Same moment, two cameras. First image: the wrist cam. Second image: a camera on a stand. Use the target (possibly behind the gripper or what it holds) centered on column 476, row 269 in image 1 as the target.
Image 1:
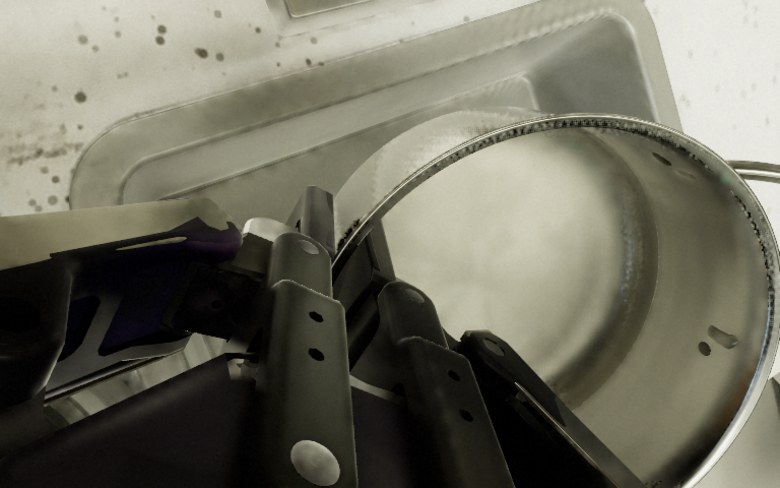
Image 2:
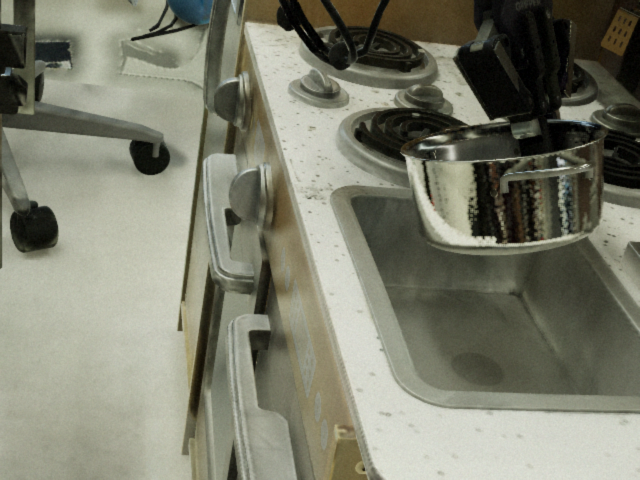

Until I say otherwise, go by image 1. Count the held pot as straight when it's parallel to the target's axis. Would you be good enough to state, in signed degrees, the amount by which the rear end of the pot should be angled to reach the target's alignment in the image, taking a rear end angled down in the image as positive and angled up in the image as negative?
-20°
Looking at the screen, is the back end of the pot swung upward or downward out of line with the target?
downward
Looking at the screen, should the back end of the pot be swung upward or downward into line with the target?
upward
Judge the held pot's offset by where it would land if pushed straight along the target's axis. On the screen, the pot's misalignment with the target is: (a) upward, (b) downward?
(b) downward
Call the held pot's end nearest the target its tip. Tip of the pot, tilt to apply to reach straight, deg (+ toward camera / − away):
9°
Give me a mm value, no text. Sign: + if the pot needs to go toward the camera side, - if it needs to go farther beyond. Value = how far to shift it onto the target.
-17
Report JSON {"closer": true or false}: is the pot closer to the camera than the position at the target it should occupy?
{"closer": true}
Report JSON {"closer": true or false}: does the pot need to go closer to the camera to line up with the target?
{"closer": false}
